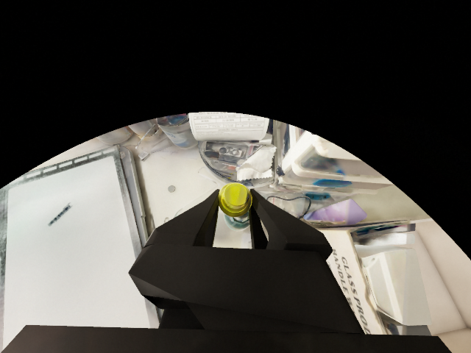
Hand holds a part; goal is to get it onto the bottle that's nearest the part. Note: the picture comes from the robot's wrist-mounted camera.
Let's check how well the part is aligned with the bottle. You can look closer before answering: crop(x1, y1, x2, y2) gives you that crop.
crop(170, 150, 270, 250)
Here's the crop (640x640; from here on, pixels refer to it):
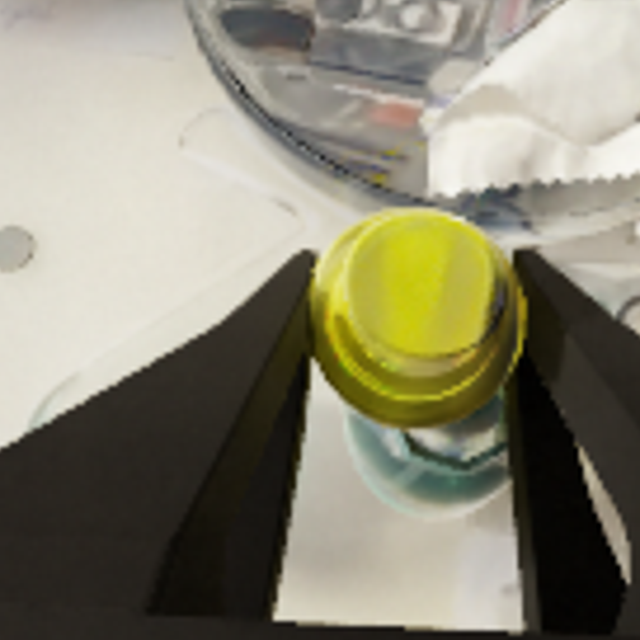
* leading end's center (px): x=409, y=332
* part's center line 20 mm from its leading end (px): x=414, y=317

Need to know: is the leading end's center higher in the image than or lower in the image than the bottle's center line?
higher

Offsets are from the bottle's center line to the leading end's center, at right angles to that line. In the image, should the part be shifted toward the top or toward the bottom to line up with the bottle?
Toward the bottom
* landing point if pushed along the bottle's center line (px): x=406, y=342
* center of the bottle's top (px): x=459, y=393

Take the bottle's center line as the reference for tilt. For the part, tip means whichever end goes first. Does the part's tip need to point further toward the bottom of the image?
Yes

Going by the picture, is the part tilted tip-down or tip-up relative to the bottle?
tip-up

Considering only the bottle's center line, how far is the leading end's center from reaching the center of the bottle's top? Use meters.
Hard to tell from nearly end-on: roughly 0.0000 to 0.0130 m. A look from the side would settle it.
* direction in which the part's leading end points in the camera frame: [-0.04, 0.27, 0.96]
